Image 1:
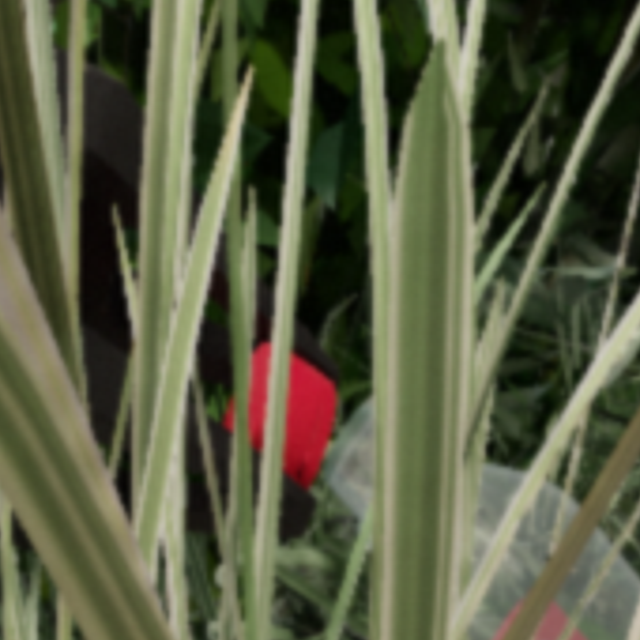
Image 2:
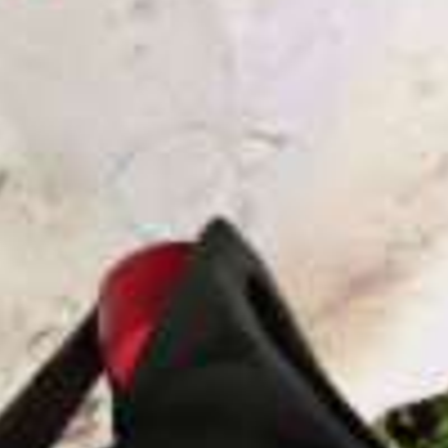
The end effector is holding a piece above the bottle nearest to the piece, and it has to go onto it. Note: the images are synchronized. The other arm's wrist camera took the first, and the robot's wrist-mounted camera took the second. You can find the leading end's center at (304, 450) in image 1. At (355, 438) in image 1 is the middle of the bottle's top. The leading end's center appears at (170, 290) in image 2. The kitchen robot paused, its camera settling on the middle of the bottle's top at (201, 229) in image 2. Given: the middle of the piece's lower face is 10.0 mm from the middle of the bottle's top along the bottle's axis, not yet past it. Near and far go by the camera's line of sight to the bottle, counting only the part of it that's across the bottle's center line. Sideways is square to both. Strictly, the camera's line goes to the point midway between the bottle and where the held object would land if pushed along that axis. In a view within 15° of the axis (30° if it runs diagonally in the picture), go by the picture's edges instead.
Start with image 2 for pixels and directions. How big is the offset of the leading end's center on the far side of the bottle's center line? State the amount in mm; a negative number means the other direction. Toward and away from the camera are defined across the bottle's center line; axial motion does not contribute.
1.1
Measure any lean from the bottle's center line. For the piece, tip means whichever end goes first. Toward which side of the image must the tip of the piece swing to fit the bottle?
Left
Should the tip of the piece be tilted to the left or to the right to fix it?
The tip should be tilted to the left.
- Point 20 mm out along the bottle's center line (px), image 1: (298, 373)
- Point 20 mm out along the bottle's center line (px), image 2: (237, 297)
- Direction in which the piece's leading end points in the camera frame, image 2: [-0.11, -0.80, 0.60]
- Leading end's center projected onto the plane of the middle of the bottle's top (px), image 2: (154, 257)
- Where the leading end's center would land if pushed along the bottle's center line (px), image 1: (333, 481)
